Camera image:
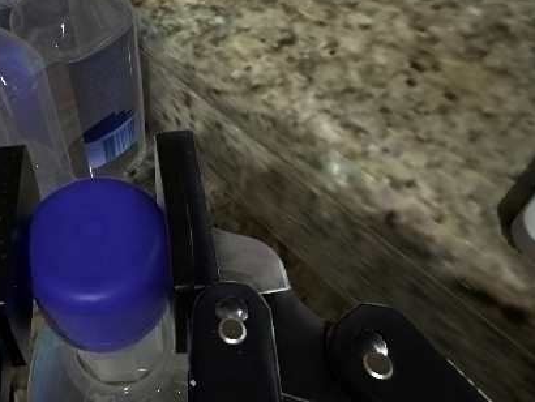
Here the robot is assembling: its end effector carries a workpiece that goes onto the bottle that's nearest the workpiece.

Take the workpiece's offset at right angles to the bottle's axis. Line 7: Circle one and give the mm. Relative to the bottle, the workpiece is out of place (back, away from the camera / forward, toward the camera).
Forward, toward the camera, 1.5 mm
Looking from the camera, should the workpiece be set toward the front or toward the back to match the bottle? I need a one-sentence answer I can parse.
It should be set toward the back.
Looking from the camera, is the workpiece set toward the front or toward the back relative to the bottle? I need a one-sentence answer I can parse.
It is set toward the front.
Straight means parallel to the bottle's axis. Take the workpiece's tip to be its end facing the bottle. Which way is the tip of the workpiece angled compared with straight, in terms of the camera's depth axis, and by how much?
Toward the camera, 3.2°
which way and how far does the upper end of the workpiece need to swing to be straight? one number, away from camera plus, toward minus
-3.2°
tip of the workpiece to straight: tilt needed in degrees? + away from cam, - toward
+3.2°
